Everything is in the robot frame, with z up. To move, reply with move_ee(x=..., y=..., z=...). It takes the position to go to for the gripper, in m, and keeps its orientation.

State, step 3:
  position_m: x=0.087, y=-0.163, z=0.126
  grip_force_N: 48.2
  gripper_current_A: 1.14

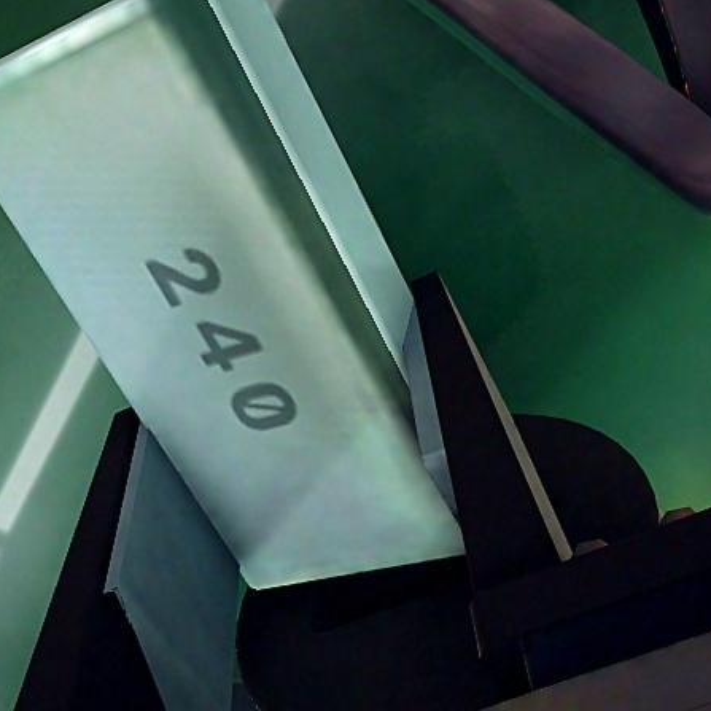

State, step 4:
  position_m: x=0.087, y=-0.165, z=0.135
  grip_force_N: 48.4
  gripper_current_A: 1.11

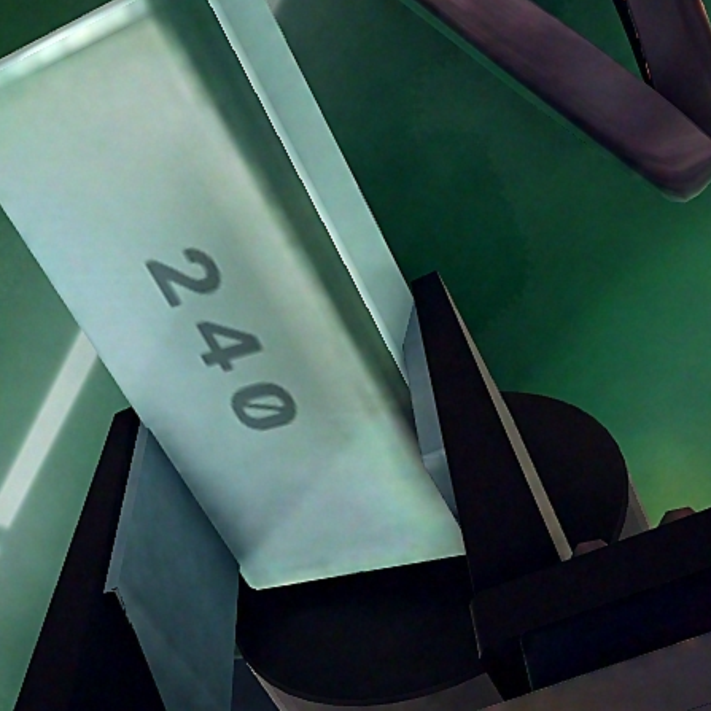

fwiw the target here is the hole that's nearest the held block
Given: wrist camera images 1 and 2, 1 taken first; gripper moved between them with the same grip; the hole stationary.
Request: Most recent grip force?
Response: 48.4 N
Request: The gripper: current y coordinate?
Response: -0.165
